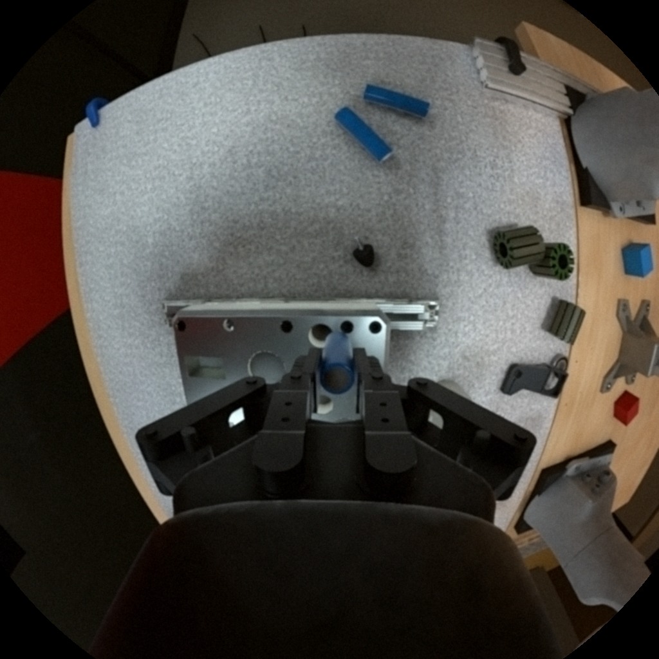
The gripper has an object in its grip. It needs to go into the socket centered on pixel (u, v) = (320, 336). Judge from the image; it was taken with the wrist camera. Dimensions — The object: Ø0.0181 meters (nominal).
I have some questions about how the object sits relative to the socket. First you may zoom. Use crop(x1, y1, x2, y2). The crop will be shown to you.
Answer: crop(280, 300, 380, 400)
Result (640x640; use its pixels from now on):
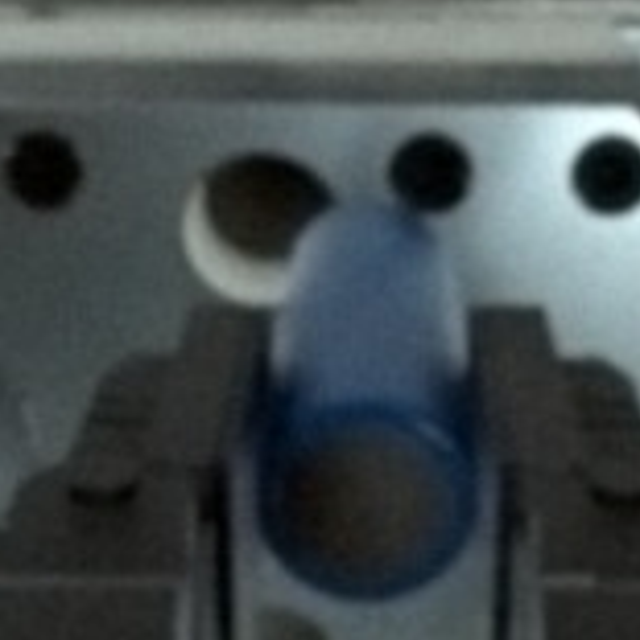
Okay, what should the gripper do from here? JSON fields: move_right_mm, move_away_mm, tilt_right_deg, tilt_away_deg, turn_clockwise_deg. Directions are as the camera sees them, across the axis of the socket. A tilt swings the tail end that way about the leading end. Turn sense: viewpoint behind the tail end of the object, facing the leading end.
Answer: {"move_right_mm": -13.1, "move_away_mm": -1.4, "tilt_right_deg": 0, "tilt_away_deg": 1, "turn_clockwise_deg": 0}
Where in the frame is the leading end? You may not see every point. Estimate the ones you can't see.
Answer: [371, 275]
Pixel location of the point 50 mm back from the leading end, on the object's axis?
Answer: [367, 442]
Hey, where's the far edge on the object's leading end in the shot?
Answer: [361, 349]
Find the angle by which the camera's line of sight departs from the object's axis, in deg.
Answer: 17.0°
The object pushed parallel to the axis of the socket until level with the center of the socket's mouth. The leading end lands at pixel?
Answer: [372, 254]
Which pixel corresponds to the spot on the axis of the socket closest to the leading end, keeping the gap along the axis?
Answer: [257, 249]
